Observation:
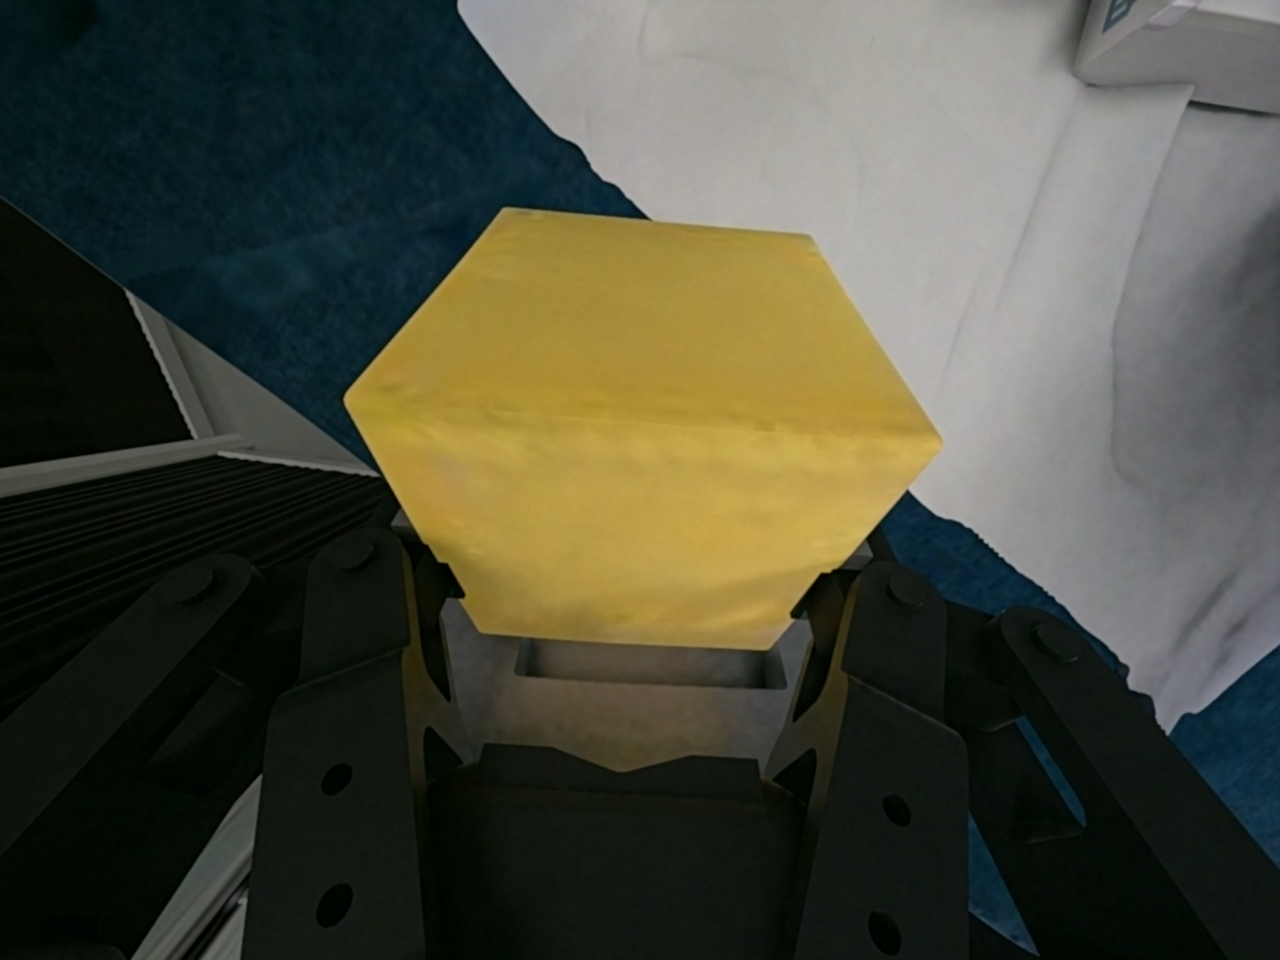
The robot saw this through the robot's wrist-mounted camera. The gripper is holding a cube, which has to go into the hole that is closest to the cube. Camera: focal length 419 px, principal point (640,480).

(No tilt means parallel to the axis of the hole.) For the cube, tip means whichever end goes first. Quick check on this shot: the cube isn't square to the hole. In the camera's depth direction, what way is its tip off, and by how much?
Away from the camera, 8°

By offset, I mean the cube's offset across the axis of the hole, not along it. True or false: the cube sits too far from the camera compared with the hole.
False

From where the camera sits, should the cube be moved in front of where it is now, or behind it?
behind

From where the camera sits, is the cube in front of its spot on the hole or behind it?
in front

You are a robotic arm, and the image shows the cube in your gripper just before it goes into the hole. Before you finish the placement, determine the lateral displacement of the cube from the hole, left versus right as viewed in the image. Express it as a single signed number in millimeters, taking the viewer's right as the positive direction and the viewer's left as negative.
-8 mm
